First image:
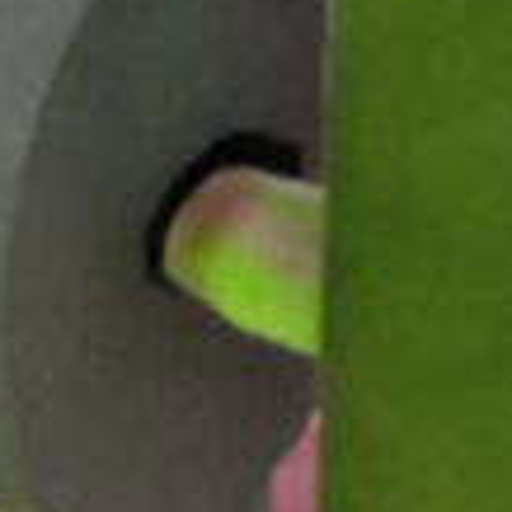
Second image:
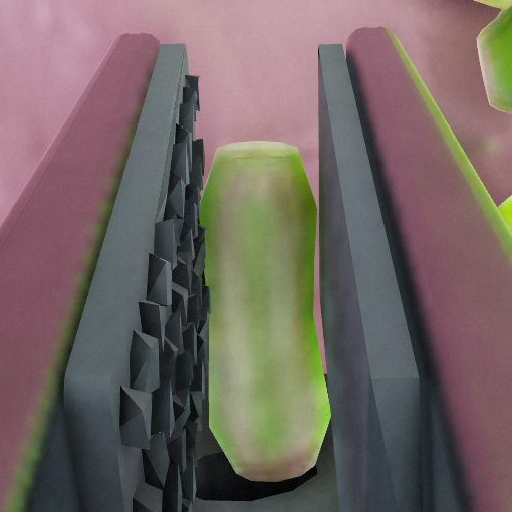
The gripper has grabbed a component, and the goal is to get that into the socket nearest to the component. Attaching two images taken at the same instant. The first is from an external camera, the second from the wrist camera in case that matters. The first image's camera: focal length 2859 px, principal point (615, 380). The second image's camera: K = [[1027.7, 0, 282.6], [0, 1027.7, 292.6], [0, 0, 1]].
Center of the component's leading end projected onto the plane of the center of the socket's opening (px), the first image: (192, 220)
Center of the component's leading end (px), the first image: (211, 225)
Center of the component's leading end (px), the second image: (275, 463)
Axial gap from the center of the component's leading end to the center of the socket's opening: 1.1 mm
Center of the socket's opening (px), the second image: (246, 472)
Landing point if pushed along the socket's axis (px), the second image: (276, 472)

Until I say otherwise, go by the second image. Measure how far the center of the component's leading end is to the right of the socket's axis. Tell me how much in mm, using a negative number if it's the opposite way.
2.8
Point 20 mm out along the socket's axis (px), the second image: (221, 299)
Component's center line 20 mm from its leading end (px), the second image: (254, 276)
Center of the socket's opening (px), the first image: (225, 210)

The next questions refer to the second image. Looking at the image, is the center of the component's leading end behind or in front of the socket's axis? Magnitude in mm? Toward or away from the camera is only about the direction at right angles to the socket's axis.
0.6 mm in front

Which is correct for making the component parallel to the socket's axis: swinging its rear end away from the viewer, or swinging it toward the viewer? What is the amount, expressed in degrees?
6 degrees toward

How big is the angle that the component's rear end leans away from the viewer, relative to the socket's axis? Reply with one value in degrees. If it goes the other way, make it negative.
6
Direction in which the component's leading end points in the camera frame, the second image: [0.09, 0.91, 0.42]
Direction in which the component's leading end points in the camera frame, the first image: [-0.87, -0.36, 0.34]

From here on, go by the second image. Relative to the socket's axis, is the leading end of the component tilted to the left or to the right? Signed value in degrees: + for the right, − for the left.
-1
